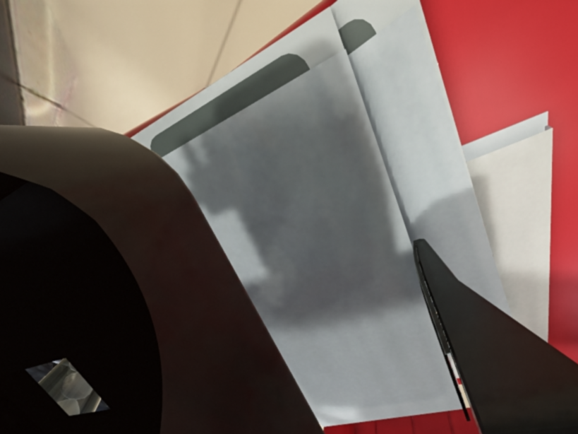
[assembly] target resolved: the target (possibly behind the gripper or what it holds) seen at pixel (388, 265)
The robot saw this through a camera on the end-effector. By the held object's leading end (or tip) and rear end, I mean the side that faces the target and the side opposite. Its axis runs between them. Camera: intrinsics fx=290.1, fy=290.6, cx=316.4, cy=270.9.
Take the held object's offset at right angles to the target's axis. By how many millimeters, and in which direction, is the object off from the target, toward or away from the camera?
3 mm away from the camera
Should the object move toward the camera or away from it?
toward
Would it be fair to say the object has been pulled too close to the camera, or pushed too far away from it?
pushed
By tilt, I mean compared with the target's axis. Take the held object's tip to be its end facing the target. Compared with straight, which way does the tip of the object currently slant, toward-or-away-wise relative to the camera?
Away from the camera
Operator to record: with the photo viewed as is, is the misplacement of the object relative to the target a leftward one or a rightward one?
Leftward
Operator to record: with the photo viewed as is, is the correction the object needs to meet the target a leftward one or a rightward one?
Rightward
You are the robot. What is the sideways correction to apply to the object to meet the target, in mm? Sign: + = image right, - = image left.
+29 mm
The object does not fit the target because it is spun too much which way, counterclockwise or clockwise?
clockwise
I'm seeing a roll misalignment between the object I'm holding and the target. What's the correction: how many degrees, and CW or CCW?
6° CCW
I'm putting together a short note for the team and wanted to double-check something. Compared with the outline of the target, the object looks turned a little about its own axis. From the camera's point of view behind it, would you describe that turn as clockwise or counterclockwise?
Clockwise
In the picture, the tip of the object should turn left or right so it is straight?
left
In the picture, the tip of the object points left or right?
right
